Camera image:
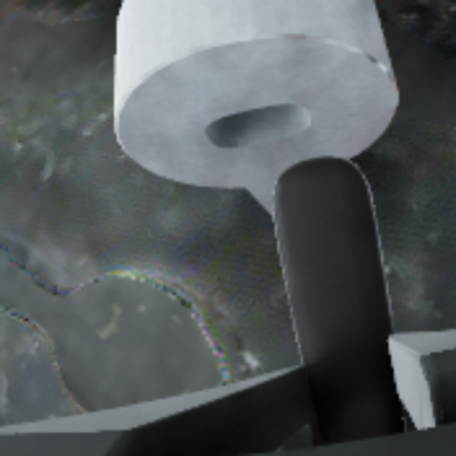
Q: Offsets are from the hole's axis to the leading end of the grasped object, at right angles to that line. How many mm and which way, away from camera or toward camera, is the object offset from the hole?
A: 3 mm toward the camera.
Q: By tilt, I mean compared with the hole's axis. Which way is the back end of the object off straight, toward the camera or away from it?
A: Away from the camera, by 12.8°.
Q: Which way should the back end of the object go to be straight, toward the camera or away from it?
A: Toward the camera, by 12.8°.
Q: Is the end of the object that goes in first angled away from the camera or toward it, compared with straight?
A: toward
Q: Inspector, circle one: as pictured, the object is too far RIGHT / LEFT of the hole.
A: Right
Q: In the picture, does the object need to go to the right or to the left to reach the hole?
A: It needs to go to the left.
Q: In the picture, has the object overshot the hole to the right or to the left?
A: It has overshot to the right.
